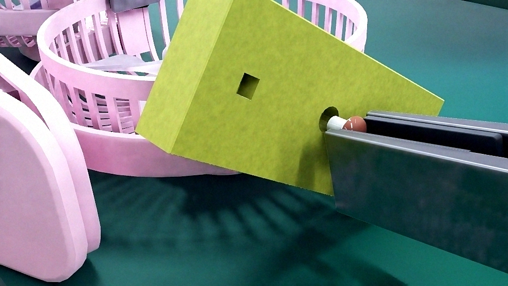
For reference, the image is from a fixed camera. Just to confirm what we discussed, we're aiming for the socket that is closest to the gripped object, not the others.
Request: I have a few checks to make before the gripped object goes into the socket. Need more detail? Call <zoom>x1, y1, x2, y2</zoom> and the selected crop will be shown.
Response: <zoom>290, 80, 390, 180</zoom>
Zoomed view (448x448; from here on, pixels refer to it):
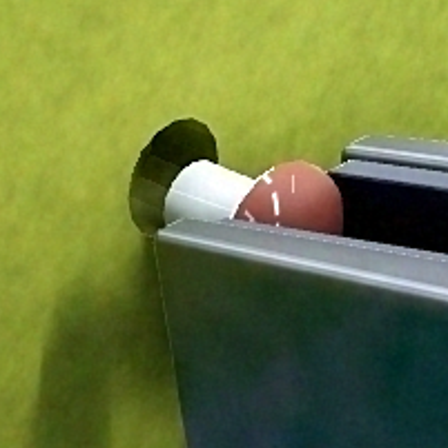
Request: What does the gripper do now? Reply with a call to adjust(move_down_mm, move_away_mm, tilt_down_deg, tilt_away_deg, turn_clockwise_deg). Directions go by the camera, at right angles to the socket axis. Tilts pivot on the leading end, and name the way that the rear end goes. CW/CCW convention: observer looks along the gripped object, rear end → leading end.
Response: adjust(-1.0, -1.2, 0, 0, 0)
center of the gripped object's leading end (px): (193, 200)
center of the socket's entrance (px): (173, 178)
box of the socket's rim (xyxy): [129, 117, 217, 238]
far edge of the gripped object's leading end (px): (218, 211)
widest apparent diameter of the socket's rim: 126 px
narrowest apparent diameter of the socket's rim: 79 px
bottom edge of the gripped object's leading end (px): (176, 240)
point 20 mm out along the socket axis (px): (366, 262)
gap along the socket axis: 1.8 mm
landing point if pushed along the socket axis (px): (177, 193)
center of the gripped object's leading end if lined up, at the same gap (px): (190, 185)
